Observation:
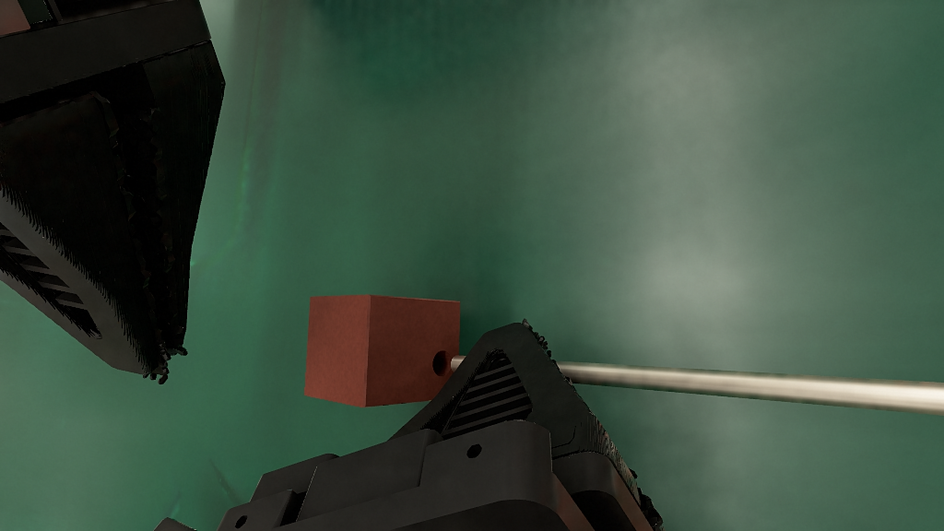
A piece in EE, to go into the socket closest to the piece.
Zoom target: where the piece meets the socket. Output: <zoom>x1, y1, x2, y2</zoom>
<zoom>410, 310, 510, 410</zoom>
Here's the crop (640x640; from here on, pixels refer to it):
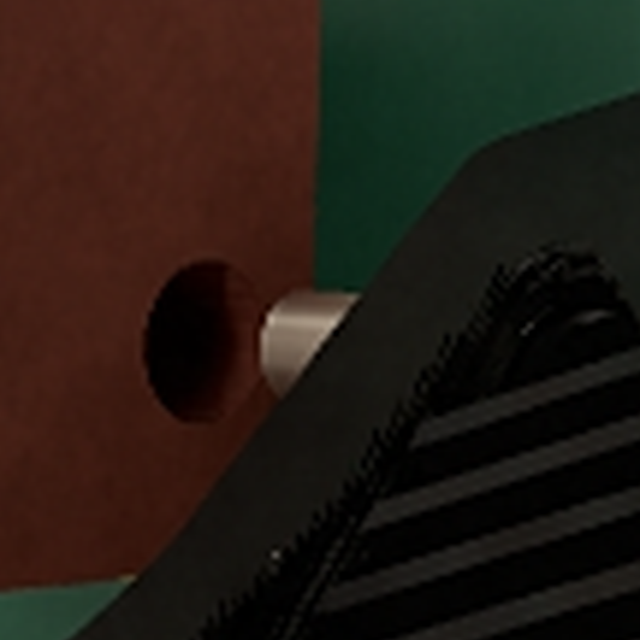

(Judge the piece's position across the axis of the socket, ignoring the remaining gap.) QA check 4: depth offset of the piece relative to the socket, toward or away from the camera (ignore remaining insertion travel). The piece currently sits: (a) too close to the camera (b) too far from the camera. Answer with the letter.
b

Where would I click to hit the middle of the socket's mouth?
[206, 341]

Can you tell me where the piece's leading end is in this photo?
[292, 346]

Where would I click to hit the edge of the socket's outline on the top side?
[214, 258]

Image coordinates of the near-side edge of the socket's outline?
[144, 336]

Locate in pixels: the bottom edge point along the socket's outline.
[197, 425]

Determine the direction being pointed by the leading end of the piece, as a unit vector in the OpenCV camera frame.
[-0.73, 0.07, 0.68]

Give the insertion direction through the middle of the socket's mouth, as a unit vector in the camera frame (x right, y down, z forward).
[-0.72, 0.06, 0.69]

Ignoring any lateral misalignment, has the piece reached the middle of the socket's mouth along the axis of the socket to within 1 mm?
No

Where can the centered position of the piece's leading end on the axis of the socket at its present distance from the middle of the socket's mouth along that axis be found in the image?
[268, 347]

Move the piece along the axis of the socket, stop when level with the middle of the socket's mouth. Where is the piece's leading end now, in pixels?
[229, 340]
